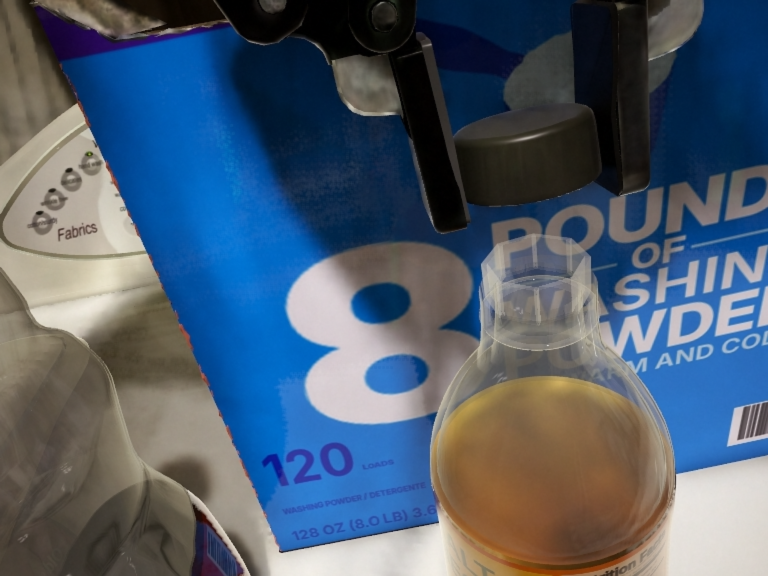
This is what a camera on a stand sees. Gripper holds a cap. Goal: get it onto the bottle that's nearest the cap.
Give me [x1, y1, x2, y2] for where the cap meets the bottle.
[360, 70, 600, 310]
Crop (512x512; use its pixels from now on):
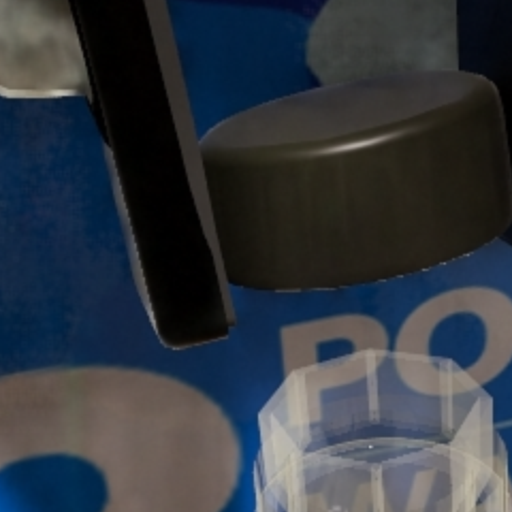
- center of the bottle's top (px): (371, 404)
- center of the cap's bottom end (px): (360, 238)
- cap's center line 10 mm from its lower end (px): (345, 141)
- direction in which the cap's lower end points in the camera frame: [0.24, 0.89, 0.39]
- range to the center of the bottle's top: 14.9 cm
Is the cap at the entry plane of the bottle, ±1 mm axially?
no
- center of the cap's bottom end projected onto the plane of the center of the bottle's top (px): (369, 403)
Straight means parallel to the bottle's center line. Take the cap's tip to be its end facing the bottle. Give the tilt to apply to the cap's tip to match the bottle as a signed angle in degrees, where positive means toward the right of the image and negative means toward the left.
-5°
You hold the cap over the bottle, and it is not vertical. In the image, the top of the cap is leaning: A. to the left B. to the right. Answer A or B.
A
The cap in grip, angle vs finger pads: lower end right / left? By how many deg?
right, 1°
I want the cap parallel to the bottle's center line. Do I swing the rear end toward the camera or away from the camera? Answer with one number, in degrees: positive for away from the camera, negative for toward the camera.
-10
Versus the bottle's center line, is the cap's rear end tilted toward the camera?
no
